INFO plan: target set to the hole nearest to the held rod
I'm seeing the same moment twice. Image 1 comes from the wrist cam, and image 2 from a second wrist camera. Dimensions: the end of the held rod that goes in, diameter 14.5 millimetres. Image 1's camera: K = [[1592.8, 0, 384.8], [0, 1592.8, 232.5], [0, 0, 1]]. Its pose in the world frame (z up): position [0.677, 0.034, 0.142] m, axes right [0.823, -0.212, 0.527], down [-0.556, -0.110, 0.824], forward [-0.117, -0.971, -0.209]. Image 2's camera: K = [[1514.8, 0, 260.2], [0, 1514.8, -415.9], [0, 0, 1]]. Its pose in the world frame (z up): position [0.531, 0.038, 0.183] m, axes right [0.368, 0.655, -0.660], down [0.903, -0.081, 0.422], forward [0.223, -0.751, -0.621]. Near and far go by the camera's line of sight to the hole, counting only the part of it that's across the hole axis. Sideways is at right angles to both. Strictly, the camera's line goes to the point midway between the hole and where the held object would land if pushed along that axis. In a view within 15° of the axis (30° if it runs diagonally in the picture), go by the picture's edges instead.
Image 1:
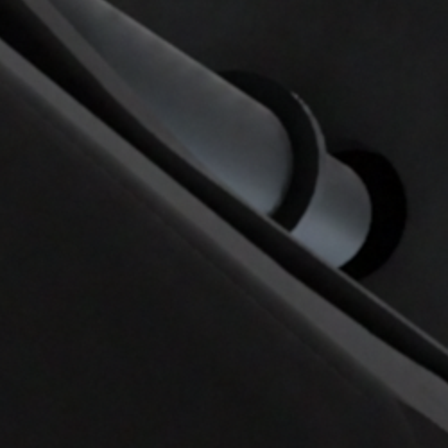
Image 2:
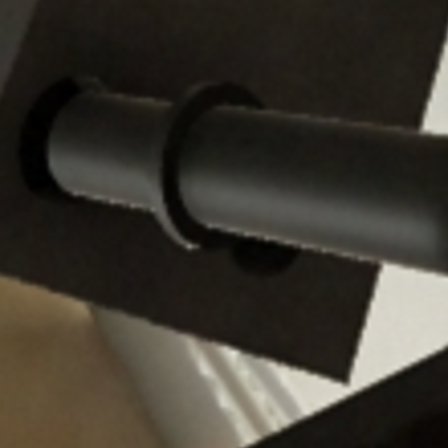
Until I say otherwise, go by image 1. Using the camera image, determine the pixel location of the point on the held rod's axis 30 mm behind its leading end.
(222, 166)
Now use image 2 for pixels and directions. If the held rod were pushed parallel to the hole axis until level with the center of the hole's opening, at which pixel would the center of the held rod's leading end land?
(65, 135)
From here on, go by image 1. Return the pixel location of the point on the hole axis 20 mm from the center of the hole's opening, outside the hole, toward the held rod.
(291, 189)
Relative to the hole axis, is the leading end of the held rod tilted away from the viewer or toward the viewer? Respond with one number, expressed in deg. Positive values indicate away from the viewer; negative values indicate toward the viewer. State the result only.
-5.5
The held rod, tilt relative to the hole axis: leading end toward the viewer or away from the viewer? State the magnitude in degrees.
Toward, 5.5°
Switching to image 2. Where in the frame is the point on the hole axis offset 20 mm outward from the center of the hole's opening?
(150, 167)
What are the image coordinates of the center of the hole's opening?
(71, 140)
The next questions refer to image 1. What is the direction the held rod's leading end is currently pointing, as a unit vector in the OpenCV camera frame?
[0.29, 0.16, 0.94]
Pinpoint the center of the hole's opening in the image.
(333, 210)
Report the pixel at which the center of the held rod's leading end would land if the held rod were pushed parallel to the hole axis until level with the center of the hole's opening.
(326, 221)
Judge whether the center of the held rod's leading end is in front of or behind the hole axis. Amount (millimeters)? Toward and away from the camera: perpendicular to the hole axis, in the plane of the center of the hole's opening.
Behind, 0.2 mm
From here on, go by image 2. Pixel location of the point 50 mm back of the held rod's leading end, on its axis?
(330, 184)
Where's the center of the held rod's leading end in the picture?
(87, 142)
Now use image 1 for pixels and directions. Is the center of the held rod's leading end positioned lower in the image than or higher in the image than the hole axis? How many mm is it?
Lower, 1.6 mm
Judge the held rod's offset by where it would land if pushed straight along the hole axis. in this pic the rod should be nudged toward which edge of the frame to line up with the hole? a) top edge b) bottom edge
a
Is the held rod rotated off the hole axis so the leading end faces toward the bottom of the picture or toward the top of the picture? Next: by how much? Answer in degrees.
Down, 0.8°
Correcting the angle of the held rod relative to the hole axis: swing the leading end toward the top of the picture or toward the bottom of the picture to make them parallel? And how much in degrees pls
Up, 0.8°
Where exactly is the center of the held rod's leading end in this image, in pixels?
(315, 215)
